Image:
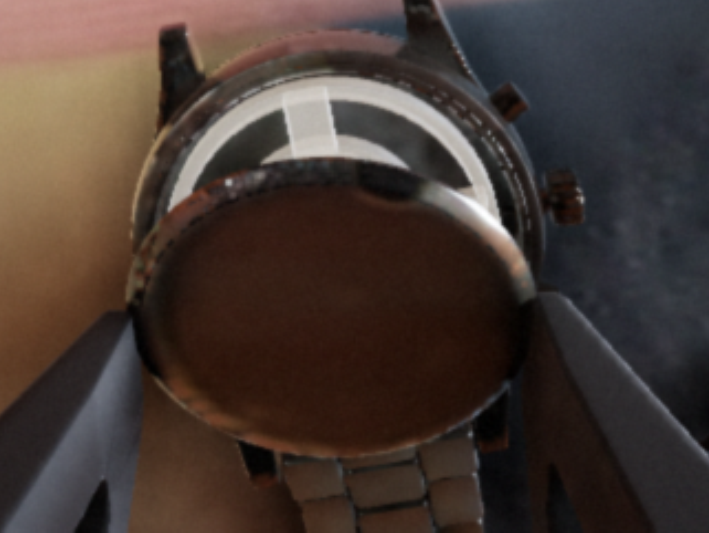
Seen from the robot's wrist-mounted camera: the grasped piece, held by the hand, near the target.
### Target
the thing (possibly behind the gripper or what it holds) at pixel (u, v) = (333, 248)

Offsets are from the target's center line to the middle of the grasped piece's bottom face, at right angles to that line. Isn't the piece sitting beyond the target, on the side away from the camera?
Yes

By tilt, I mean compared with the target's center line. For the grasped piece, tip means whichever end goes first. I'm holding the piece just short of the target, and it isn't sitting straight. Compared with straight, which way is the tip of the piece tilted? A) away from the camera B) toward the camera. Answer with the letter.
B

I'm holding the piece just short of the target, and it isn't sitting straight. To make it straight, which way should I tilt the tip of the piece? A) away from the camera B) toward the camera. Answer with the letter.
A
